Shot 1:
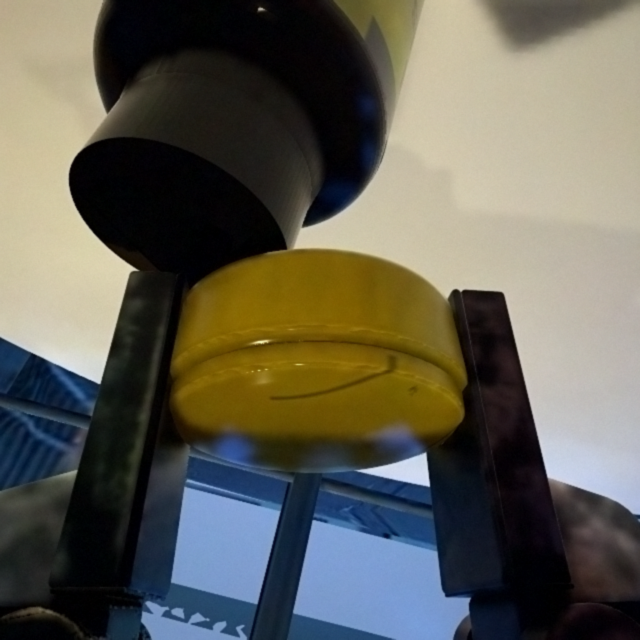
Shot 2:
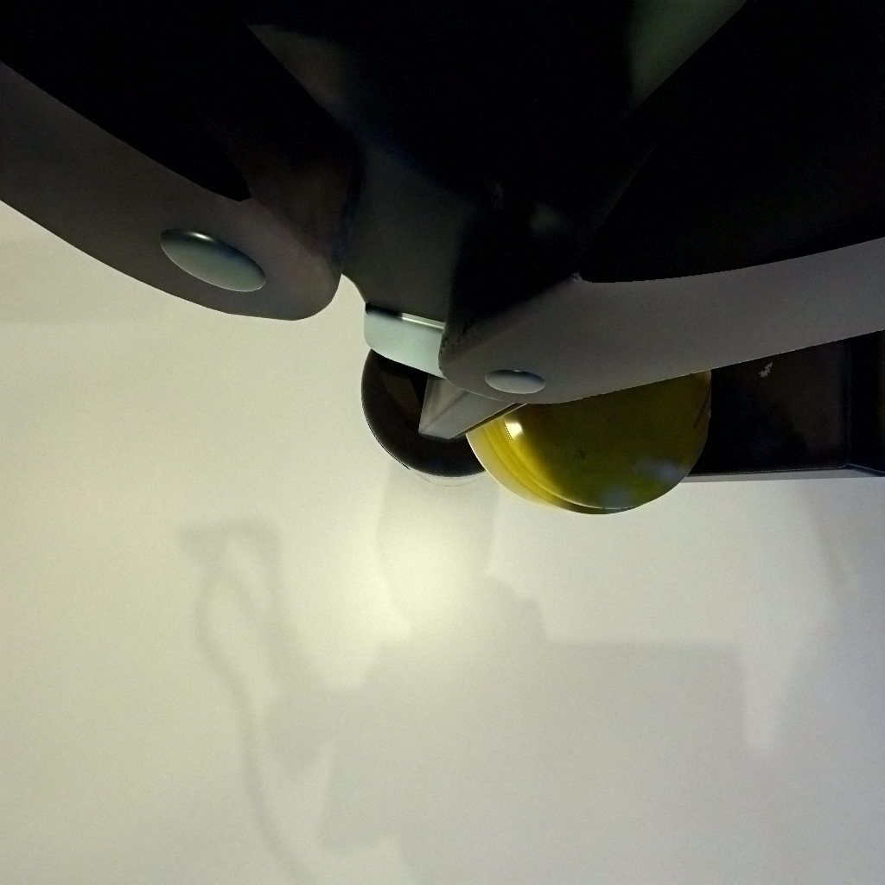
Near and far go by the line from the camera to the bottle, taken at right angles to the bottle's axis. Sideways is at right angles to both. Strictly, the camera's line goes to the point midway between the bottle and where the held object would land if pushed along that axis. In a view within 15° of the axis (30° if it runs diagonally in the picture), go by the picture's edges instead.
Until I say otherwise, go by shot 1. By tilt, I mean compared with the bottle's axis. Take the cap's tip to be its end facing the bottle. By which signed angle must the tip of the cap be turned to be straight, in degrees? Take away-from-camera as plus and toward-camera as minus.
-4.6°

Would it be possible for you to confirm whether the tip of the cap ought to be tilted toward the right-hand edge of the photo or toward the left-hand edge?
It ought to be tilted toward the right-hand edge.

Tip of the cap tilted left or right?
Left

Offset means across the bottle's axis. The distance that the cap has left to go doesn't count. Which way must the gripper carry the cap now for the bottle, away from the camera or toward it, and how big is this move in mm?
Toward the camera, 4 mm.

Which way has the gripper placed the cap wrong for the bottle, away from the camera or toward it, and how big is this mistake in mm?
Away from the camera, 4 mm.

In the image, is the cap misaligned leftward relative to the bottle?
No

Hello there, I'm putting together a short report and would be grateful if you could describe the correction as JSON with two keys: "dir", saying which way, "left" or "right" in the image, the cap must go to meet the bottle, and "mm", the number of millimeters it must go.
{"dir": "left", "mm": 23}
